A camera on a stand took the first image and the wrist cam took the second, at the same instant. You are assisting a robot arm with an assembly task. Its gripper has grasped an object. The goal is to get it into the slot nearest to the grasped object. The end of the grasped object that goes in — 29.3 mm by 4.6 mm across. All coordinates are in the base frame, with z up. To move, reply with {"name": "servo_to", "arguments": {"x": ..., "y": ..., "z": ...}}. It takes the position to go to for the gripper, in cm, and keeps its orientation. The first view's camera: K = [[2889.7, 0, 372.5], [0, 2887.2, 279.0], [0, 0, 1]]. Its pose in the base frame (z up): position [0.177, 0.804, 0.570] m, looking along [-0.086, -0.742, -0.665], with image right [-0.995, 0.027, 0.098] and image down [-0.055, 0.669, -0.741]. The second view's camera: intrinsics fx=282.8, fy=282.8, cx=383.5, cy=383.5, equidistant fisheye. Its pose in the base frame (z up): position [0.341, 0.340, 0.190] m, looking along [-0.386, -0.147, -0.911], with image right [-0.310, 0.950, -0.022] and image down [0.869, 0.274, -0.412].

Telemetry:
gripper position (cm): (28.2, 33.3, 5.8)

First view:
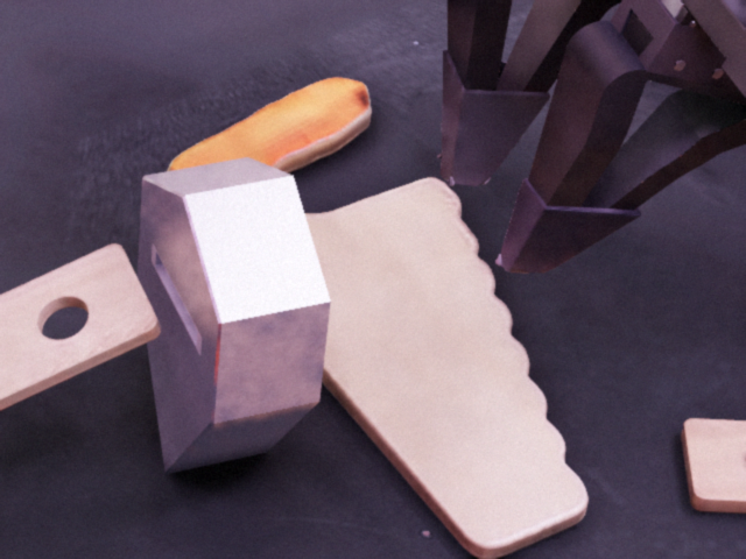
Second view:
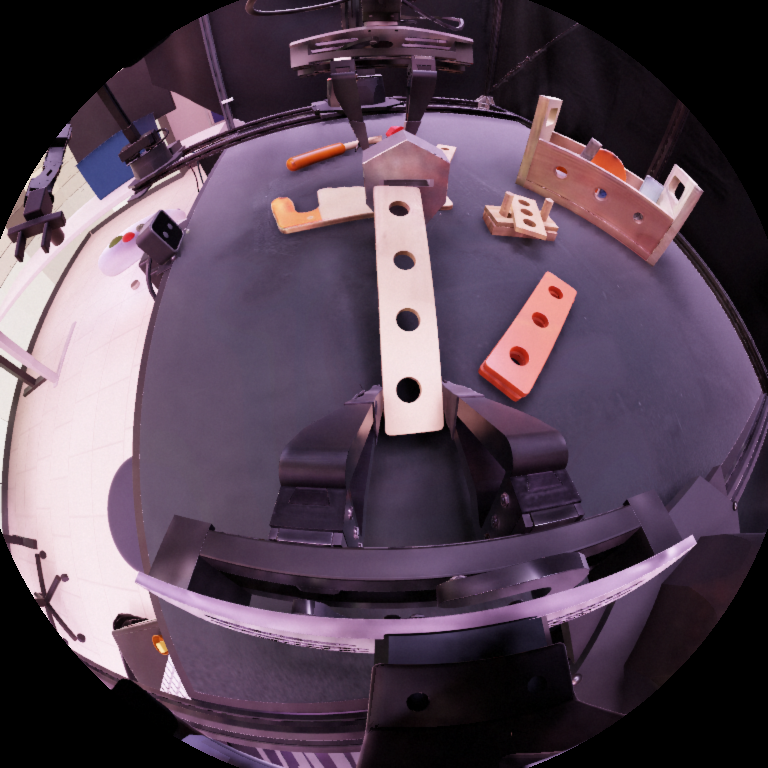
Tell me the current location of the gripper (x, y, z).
(28.2, 33.3, 5.8)
